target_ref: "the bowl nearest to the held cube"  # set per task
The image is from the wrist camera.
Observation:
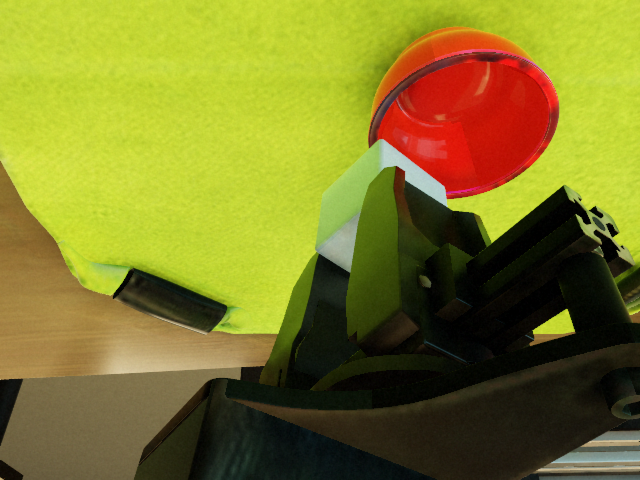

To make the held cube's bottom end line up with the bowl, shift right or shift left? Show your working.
Leading end at [382, 189], bowl at [461, 136]
Gap along the axis ≈ 3.7 mm
Pushed straight in, it lands at [381, 179]
Its miss has a component of 87.3 px left
Scale that way ≈ 3.87 px/mm
Offset = 87.3 / 3.87 = 22.6 mm
Final answer: Right
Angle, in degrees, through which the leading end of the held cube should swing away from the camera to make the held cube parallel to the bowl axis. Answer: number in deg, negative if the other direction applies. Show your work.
Leading end at [382, 189]
10 mm back along its center line: [382, 213]
If it were straight, that would be at [385, 217]
The difference has a component of 4.5 px towards the camera
At about 2.56 px/mm, that's 4.5 / 2.56 = 1.8 mm
Its back end leans asin(1.8 / 10) = 10° that way, so its leading end points away from the camera
Final answer: -10
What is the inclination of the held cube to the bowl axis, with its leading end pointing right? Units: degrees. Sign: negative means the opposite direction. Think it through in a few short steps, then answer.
Leading end at [382, 189]
10 mm back along its center line: [382, 213]
If it were straight, that would be at [385, 217]
The difference has a component of 2.2 px left
At about 3.9 px/mm, that's 2.2 / 3.9 = 0.6 mm
Its back end leans asin(0.6 / 10) = 3° that way, so its leading end points right
Final answer: +3
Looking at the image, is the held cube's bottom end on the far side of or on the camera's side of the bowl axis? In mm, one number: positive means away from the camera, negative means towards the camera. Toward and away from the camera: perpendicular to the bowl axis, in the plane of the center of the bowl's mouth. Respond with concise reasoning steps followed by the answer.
Leading end at [382, 189], bowl at [461, 136]
Gap along the axis ≈ 3.7 mm
Pushed straight in, it lands at [381, 179]
Its miss has a component of 25.7 px away from the camera
Scale that way ≈ 2.75 px/mm
Offset = 25.7 / 2.75 = 9.3 mm
Final answer: +9.3
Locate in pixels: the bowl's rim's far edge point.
[467, 192]
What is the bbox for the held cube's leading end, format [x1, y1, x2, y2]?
[321, 135, 446, 236]
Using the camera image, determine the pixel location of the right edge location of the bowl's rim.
[549, 116]
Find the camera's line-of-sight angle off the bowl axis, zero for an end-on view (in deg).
43
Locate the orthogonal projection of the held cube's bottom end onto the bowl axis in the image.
[464, 146]
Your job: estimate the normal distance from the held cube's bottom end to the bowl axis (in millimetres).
24.4
